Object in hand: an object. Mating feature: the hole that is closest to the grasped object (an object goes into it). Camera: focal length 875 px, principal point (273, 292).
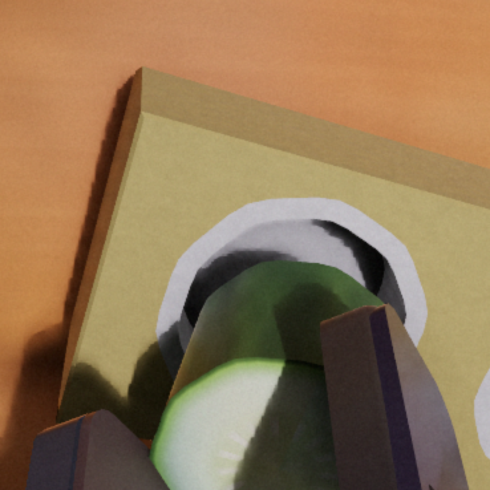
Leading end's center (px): (296, 360)
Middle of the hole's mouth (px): (292, 322)
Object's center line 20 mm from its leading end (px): (281, 453)
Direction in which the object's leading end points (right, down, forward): [0.12, -0.49, 0.87]
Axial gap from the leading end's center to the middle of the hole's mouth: 5.6 mm
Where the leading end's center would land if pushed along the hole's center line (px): (291, 337)
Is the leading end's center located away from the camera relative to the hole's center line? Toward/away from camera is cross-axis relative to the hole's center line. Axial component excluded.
Yes
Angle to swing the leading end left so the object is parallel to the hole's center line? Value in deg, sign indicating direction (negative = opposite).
+13
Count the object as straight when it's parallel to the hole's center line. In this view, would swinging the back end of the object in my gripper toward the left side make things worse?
Yes
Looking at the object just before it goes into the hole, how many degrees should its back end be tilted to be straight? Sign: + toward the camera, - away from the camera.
-4°
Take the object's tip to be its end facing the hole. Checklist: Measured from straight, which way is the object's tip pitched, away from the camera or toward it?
The tip is pitched 4° away from the camera.
